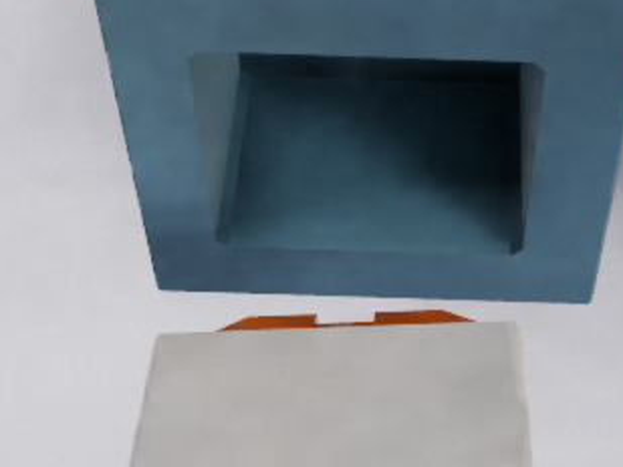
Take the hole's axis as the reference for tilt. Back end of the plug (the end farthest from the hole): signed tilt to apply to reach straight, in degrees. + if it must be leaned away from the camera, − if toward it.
17°
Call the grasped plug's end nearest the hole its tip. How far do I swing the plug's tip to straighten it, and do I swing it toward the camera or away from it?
17°, toward the camera
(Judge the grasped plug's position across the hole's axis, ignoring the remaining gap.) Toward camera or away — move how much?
8.5 mm toward the camera.
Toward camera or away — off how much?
8.5 mm away from the camera.
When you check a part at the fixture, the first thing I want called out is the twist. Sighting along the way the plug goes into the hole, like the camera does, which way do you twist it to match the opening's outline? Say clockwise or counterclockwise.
clockwise
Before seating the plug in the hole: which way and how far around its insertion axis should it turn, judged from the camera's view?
clockwise 4°
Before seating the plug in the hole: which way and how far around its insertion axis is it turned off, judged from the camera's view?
counterclockwise 4°
